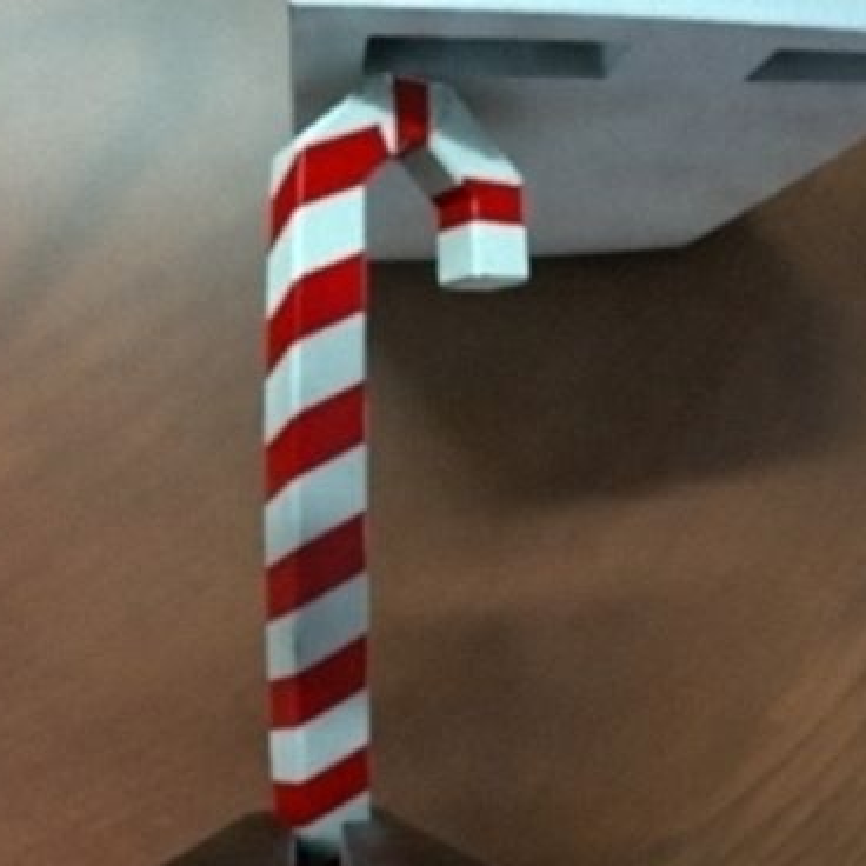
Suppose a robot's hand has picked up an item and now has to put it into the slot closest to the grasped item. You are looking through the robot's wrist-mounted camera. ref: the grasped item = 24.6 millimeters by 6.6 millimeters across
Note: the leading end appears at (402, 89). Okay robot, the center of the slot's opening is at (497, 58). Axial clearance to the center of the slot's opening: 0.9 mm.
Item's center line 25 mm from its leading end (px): (406, 343)
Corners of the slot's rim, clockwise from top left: (366, 34), (634, 42), (605, 79), (360, 74)
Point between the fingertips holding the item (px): (315, 857)
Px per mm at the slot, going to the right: 10.3
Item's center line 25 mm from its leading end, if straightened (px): (414, 342)
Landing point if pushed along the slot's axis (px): (401, 81)

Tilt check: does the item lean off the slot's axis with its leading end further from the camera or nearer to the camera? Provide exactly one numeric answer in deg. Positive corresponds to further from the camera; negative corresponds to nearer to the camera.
-2

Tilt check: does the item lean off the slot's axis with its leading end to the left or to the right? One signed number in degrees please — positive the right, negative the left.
2

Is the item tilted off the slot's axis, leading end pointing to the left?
No

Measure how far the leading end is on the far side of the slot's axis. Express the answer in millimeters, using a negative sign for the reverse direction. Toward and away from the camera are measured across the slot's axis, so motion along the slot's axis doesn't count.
3.3

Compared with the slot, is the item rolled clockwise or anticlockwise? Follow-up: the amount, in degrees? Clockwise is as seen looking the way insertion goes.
24° clockwise

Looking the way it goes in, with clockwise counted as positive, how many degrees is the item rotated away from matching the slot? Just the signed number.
+24
